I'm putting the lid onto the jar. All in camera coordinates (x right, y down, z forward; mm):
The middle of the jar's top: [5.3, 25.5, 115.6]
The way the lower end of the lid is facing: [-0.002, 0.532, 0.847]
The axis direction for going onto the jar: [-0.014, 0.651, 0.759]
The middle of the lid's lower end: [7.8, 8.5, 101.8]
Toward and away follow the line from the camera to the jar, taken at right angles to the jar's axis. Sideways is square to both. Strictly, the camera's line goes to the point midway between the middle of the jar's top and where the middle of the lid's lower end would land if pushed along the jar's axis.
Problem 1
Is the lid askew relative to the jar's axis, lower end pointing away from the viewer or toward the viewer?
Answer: Away

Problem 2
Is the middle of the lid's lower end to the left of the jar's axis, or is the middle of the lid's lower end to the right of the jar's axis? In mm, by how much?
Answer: Right, 1.6 mm

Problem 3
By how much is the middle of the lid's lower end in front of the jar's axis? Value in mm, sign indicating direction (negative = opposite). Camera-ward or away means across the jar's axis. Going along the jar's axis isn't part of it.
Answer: -4.2
